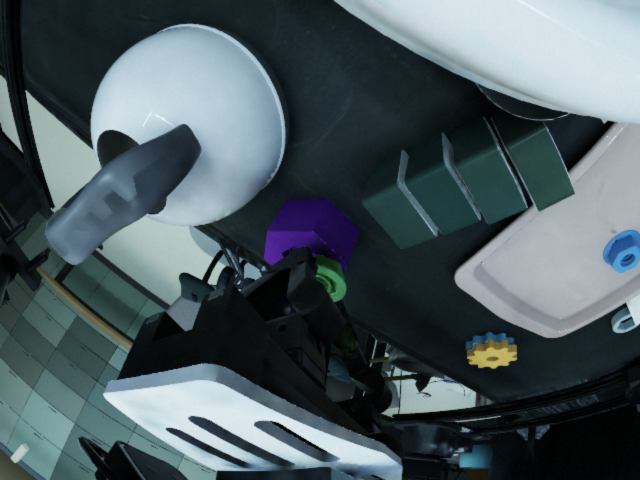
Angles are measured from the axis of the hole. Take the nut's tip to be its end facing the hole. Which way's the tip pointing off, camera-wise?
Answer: Away from the camera.

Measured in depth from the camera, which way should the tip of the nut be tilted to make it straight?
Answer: Toward the camera

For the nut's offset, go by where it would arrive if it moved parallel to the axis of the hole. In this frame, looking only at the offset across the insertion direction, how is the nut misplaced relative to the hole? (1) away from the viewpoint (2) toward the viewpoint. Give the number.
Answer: 2

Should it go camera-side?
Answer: No.

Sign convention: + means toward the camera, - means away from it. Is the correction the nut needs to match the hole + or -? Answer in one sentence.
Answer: The correction is -.

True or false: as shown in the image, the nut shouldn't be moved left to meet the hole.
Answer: False

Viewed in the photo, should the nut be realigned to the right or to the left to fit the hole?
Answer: Left

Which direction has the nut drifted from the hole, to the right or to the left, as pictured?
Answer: It has drifted to the right.
